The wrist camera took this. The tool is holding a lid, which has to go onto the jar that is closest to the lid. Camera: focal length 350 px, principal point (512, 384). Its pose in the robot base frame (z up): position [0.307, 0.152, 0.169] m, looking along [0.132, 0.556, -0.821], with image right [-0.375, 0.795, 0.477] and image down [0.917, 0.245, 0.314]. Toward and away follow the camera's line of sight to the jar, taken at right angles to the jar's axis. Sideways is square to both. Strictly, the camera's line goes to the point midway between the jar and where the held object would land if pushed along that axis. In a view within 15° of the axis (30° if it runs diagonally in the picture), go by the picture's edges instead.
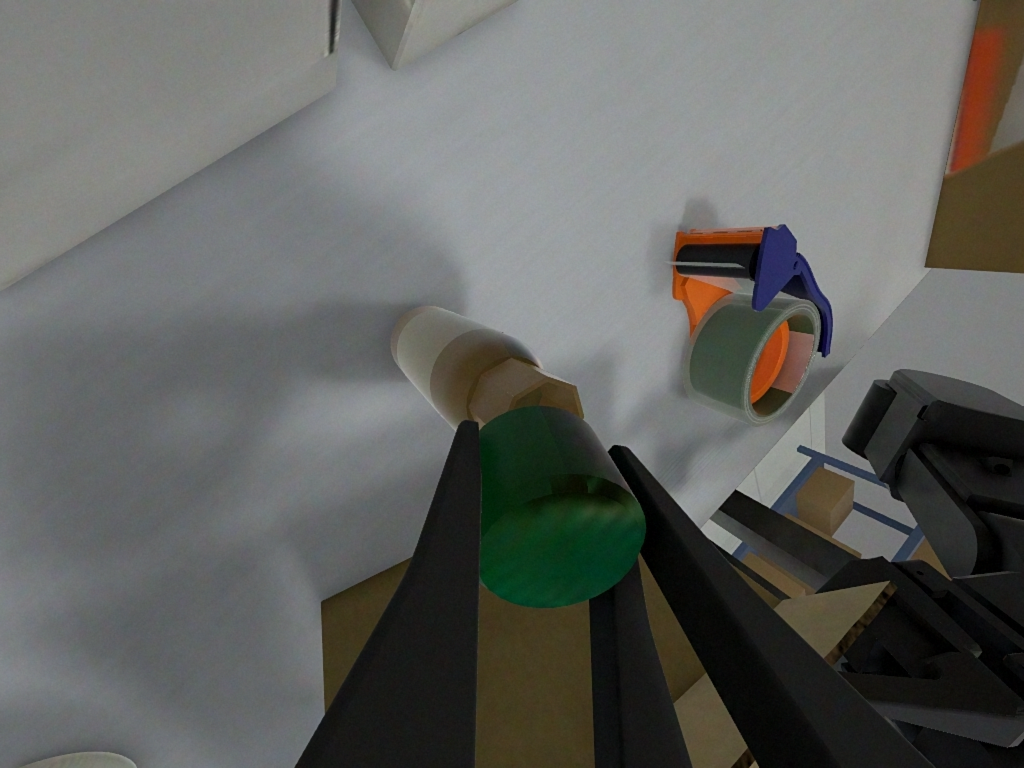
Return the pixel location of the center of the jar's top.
(544, 425)
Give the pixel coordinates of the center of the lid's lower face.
(534, 466)
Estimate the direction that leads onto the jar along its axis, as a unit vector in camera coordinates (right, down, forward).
[-0.48, -0.31, 0.82]
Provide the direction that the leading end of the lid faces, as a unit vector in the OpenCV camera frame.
[-0.12, -0.44, 0.89]
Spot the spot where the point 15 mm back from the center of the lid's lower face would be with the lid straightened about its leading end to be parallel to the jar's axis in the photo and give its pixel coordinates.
(576, 506)
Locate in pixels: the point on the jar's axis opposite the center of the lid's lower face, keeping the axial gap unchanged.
(570, 445)
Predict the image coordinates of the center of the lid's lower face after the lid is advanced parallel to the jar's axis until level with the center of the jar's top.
(510, 444)
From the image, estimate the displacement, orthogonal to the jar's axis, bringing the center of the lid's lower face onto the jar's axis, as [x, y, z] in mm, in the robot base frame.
[-6.6, 7.8, 0.0]
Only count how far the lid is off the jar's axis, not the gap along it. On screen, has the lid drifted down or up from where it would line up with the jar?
Down
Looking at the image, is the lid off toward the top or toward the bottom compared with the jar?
It's off toward the bottom of the image.
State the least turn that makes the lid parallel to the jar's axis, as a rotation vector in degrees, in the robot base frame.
[-17, -14, 0]
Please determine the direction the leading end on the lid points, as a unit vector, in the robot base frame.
[-0.23, 0.29, -0.93]
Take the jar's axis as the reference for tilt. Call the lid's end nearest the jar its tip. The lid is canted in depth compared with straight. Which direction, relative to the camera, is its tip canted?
Away from the camera
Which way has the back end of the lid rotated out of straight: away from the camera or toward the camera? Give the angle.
Toward the camera, 11°
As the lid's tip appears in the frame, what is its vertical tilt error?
Tip tilted up
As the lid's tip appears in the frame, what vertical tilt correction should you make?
Tip tilted down
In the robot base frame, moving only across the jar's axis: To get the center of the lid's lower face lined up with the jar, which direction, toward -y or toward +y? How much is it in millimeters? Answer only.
8 mm +y
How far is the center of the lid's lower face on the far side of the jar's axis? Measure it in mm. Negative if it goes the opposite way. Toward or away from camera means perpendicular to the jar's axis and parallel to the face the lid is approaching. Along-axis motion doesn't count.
-5
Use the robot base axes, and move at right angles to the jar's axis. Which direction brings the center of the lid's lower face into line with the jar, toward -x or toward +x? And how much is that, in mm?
7 mm -x
